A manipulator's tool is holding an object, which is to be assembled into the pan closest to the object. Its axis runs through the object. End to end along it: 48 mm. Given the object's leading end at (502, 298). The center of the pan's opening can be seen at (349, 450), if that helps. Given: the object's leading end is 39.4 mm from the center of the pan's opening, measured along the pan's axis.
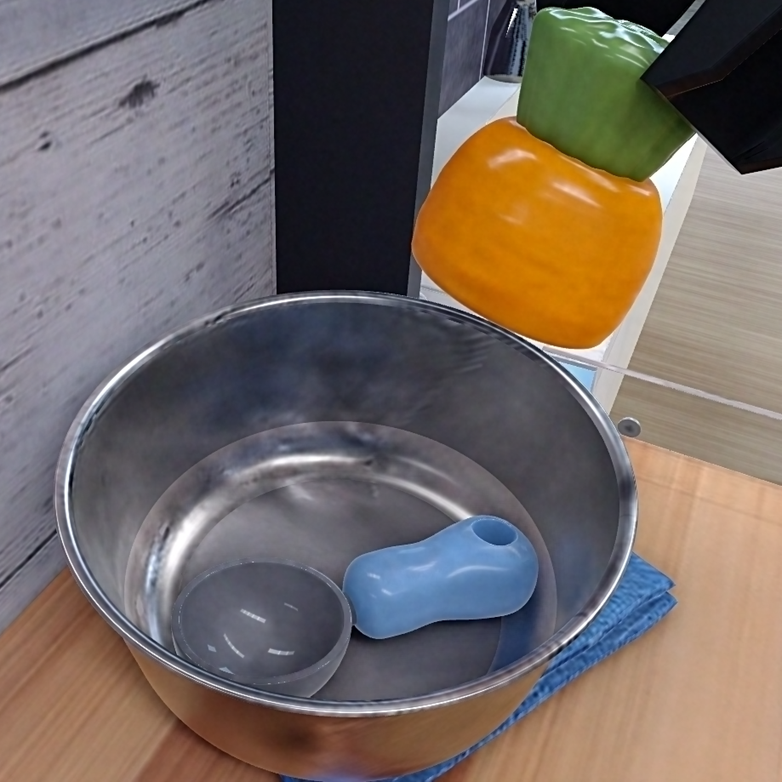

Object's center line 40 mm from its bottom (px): (620, 81)
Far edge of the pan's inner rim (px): (377, 302)
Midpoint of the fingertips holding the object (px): (622, 90)
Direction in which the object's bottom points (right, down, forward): [-0.38, 0.82, 0.43]
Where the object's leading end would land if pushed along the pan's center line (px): (475, 461)
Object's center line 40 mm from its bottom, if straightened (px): (539, 71)
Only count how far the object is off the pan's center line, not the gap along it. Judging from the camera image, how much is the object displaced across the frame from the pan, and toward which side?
25.5 mm toward the right
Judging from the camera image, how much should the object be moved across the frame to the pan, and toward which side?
25.5 mm toward the left
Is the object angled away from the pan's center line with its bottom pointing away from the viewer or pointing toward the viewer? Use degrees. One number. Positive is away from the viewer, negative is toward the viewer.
-11.6
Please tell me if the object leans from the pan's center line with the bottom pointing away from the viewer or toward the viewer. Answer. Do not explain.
Toward
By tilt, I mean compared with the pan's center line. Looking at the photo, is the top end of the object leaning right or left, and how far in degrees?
Right, 19.5°
